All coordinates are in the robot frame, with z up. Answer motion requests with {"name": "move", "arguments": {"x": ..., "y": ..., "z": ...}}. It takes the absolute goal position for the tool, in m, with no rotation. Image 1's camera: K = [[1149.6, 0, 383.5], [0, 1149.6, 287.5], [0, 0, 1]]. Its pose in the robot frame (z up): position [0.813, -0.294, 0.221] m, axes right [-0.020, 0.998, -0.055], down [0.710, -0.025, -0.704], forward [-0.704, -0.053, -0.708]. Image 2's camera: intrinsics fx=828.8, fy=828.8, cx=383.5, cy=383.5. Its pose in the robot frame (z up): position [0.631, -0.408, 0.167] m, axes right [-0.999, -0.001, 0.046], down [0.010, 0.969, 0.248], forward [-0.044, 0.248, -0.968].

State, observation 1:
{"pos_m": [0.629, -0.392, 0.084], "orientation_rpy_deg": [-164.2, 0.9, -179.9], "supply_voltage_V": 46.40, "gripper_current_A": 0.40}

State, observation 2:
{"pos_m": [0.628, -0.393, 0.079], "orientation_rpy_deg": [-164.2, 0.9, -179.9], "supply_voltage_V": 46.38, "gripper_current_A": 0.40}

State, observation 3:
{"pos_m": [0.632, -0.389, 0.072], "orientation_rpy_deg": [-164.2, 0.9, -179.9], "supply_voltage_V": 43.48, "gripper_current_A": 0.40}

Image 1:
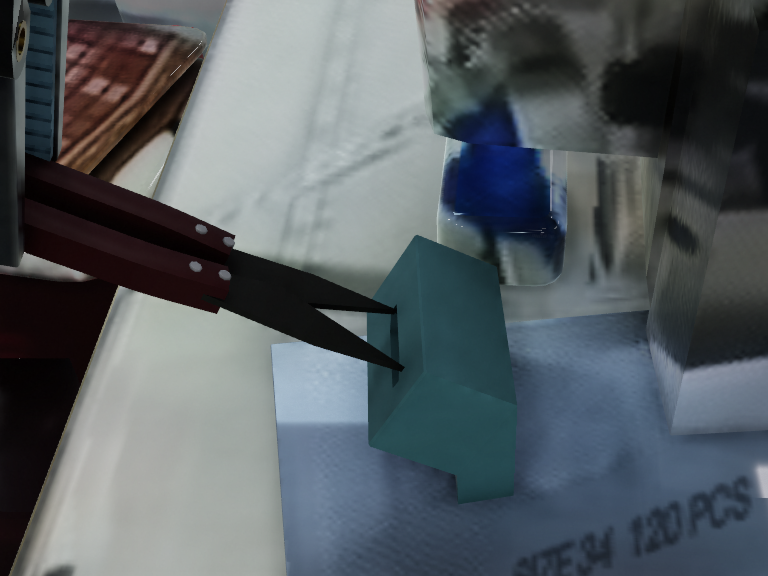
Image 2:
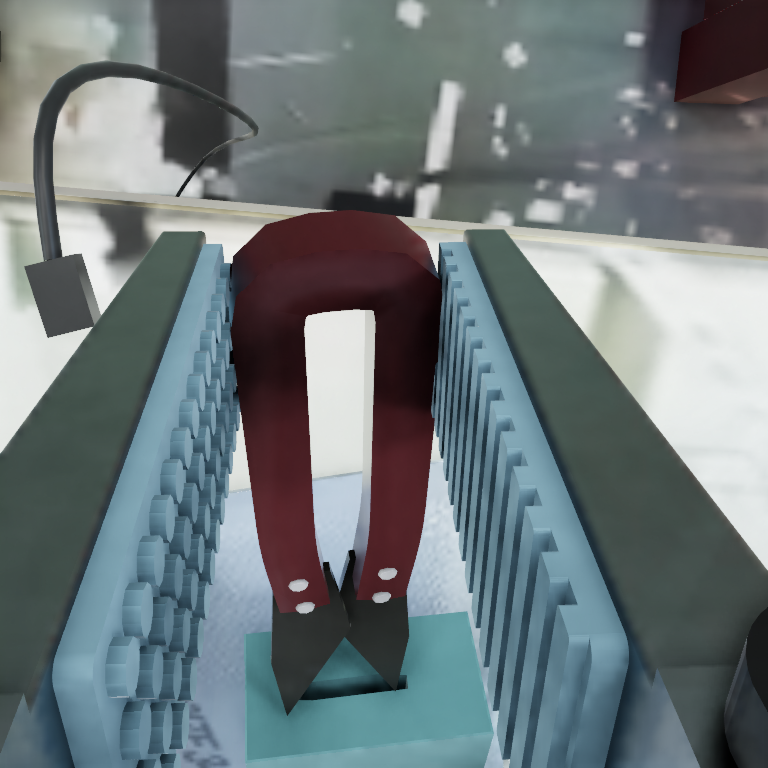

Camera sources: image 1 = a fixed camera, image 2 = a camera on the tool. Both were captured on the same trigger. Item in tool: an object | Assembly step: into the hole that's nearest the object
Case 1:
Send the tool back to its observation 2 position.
{"name": "move", "arguments": {"x": 0.628, "y": -0.393, "z": 0.079}}
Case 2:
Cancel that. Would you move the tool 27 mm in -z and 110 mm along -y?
{"name": "move", "arguments": {"x": 0.632, "y": -0.499, "z": 0.045}}
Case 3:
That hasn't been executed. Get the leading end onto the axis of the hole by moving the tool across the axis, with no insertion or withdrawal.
{"name": "move", "arguments": {"x": 0.631, "y": -0.390, "z": 0.070}}
